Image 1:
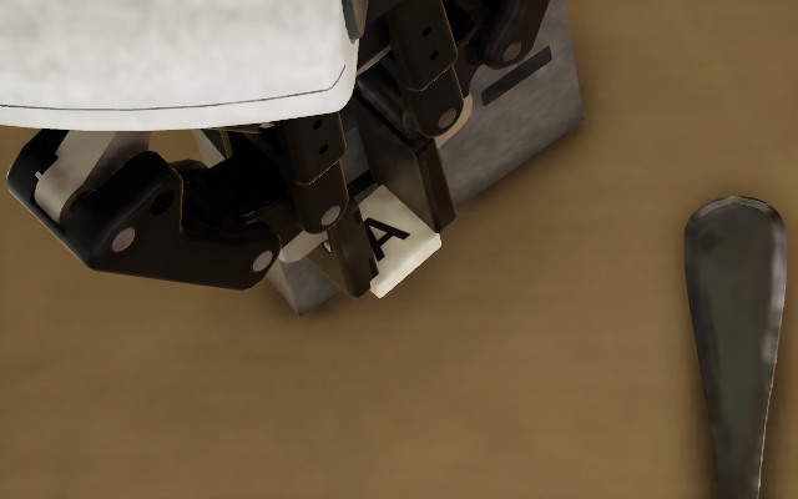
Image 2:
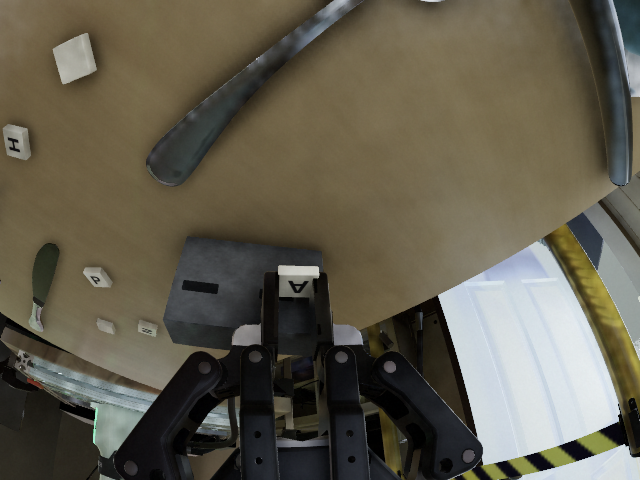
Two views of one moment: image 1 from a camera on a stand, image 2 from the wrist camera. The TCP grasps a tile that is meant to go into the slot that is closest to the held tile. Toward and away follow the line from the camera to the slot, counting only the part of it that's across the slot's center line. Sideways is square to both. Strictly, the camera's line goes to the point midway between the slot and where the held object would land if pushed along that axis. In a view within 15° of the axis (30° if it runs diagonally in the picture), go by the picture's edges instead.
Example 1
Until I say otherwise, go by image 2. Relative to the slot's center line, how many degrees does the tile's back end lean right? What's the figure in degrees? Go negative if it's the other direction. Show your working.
Leading end at (296, 293)
10 mm back along its center line: (297, 281)
If it were straight, that would be at (300, 281)
The difference has a component of 2.4 px left
At about 2.09 px/mm, that's 2.4 / 2.09 = 1.1 mm
Its back end leans asin(1.1 / 10) = 6° that way, so its leading end points right
So: -6

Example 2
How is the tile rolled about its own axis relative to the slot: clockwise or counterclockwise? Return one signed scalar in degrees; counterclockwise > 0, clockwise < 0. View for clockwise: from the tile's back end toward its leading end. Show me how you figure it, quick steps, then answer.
Across its leading end, its midline runs from (278, 292) to (315, 293)
Matched to the slot, that would run from (278, 292) to (315, 293)
So it's rolled about 0°
So: 0

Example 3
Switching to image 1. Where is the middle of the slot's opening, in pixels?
(369, 177)

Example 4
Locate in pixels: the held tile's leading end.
(353, 215)

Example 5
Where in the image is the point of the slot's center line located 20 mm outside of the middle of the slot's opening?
(421, 237)

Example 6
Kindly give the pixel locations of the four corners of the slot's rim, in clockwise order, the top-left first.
(331, 194), (402, 146), (406, 160), (336, 209)

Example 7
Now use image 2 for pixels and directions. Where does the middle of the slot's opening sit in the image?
(277, 295)

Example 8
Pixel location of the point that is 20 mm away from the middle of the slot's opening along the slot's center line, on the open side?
(282, 272)

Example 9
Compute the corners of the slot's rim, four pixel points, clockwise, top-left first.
(259, 288), (296, 291), (296, 301), (258, 298)

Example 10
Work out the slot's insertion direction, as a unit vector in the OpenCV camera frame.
[-0.22, 0.69, 0.69]

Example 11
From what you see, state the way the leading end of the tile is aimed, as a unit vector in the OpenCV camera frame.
[-0.11, 0.70, 0.71]

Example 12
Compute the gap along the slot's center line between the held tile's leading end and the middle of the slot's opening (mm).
7.1 mm

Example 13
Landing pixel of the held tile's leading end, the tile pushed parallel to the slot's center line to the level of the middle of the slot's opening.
(294, 300)

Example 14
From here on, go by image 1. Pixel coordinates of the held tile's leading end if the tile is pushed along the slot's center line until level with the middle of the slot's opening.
(335, 194)
